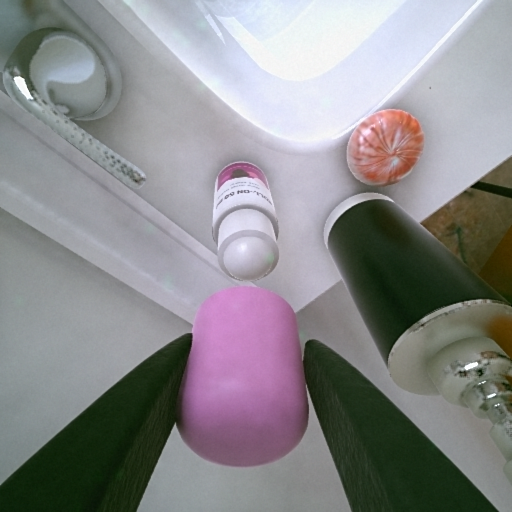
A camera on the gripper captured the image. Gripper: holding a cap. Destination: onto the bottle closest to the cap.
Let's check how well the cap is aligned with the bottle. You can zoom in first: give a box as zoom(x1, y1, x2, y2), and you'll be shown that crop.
zoom(140, 200, 370, 430)
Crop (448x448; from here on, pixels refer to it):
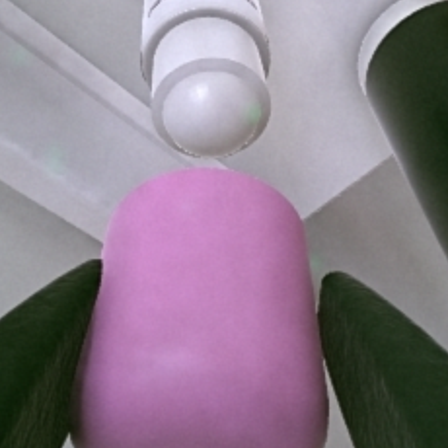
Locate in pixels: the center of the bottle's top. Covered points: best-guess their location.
(214, 136)
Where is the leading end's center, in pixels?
(206, 245)
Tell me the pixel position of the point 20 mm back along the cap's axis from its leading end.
(202, 337)
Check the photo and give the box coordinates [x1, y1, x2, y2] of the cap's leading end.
[106, 166, 305, 312]
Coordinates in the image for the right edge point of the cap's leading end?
(306, 242)
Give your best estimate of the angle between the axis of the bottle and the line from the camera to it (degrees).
35.7
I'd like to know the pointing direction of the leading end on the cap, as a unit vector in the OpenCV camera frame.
[0.00, -0.53, 0.85]
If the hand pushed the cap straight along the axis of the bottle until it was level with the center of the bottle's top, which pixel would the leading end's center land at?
(198, 132)
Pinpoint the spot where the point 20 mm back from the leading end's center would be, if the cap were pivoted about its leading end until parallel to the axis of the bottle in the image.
(212, 338)
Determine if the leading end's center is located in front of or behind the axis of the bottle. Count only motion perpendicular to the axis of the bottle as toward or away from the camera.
in front
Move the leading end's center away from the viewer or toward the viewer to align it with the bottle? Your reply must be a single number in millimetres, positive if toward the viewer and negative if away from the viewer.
-1.7
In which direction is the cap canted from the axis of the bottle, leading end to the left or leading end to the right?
right
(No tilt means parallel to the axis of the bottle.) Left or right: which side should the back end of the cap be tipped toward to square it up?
Right
